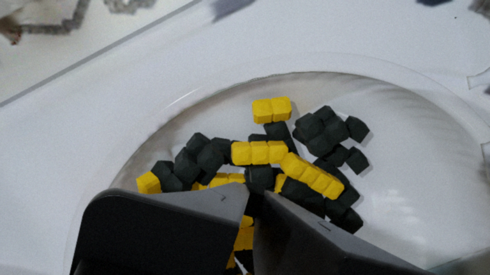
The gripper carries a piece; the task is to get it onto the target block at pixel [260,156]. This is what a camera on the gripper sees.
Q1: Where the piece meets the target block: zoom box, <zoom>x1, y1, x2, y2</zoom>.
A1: <zoom>150, 110, 310, 270</zoom>
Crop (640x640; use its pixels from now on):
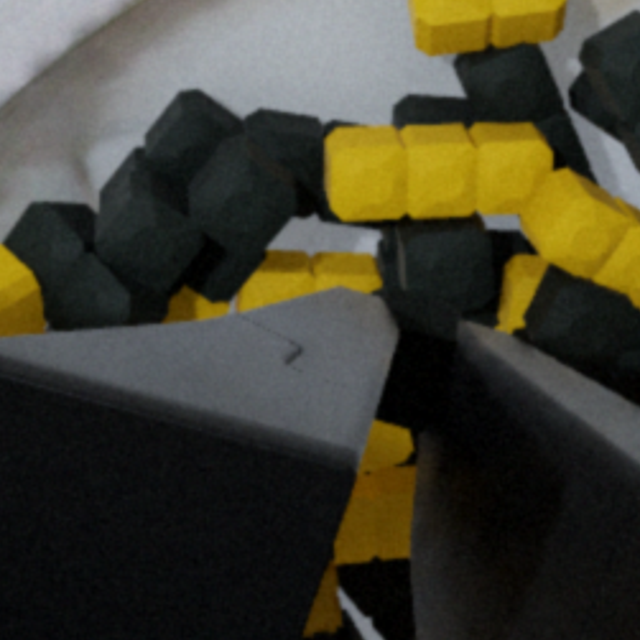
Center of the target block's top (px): [442, 184]
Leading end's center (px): [405, 339]
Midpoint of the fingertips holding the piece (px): [416, 353]
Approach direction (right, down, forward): [-0.12, -0.33, 0.94]
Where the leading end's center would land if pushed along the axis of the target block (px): [359, 185]
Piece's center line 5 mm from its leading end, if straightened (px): [413, 366]
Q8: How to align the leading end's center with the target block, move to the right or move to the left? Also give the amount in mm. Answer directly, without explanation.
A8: Right, 7 mm
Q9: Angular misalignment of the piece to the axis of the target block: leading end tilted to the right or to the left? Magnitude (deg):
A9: Right, 8°
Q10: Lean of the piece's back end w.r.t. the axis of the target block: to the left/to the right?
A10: Left
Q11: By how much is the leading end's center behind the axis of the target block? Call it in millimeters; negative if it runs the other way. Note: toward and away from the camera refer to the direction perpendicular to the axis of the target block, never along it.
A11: -3
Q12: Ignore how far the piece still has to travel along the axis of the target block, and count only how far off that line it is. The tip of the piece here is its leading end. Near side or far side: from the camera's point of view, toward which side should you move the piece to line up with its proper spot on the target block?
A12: Far side
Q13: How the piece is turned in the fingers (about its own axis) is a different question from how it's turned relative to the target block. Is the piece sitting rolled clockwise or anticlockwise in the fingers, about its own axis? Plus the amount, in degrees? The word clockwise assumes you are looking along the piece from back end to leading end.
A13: Clockwise, 1°
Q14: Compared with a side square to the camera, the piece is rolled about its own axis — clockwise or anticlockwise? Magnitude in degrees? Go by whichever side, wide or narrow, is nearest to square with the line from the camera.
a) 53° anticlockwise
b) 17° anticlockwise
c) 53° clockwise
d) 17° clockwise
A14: d
